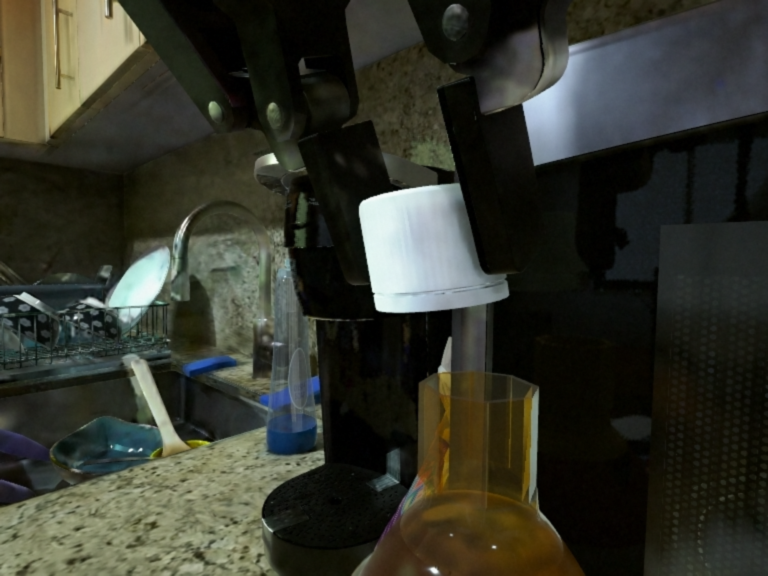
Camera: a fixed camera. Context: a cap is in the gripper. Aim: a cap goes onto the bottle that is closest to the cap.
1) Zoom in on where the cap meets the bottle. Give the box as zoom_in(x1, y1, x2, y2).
zoom_in(290, 100, 600, 410)
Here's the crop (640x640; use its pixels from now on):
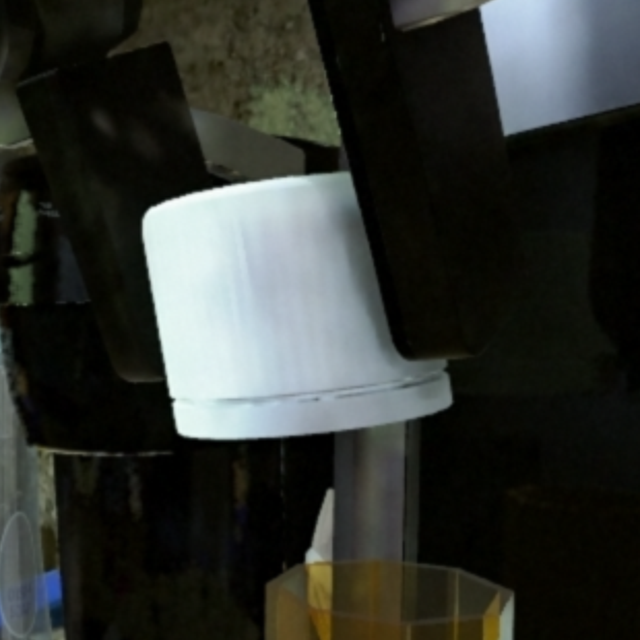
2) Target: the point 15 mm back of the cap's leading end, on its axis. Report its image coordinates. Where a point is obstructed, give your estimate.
(297,283)
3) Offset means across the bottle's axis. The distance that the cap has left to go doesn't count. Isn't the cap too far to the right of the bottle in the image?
No
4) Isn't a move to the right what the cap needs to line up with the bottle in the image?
Yes
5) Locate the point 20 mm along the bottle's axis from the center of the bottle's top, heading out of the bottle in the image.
(392,400)
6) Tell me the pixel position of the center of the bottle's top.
(388,587)
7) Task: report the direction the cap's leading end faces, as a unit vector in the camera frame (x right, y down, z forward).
[0.12, 0.99, 0.09]
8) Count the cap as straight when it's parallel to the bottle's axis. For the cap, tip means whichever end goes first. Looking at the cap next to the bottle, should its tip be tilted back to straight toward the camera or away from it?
Its tip should be tilted back toward the camera.
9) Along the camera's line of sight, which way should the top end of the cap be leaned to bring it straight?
Away from the camera
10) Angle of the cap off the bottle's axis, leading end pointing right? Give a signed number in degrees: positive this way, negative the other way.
7
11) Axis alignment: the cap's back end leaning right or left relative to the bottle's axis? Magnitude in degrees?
left, 7°
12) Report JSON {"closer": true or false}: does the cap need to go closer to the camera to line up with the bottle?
{"closer": true}
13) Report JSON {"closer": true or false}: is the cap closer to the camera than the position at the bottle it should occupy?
{"closer": false}
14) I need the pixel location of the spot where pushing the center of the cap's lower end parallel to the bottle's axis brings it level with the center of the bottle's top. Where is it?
(310,570)
